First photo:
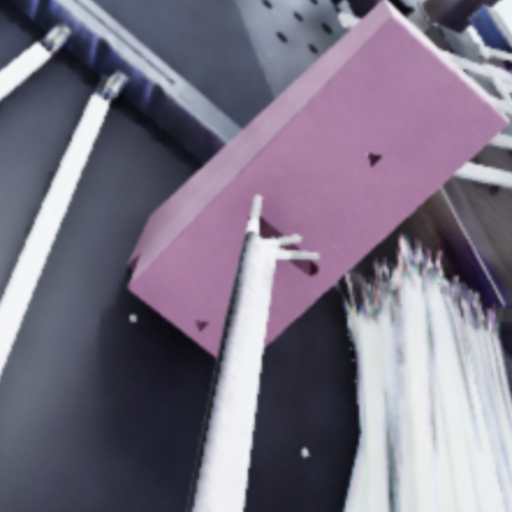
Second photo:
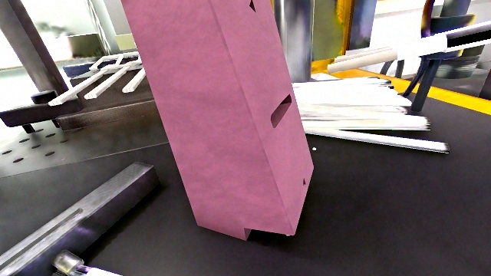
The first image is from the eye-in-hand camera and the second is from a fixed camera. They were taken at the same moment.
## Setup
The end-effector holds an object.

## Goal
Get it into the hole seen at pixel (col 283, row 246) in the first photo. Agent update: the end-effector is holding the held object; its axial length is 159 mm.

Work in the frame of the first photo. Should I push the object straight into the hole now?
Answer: Not yet. Move the object 0.9 mm left and 16.5 mm away from the camera. Then slide it straight in.
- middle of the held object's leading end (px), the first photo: (287, 228)
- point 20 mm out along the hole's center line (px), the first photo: (281, 283)
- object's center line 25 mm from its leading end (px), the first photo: (282, 282)
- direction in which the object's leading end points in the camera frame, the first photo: [0.10, -0.36, 0.93]
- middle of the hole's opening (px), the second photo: (282, 108)
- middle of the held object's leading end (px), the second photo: (333, 64)
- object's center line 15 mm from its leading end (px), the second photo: (402, 47)
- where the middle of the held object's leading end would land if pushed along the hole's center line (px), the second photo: (262, 83)
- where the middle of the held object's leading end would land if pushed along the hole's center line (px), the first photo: (288, 192)
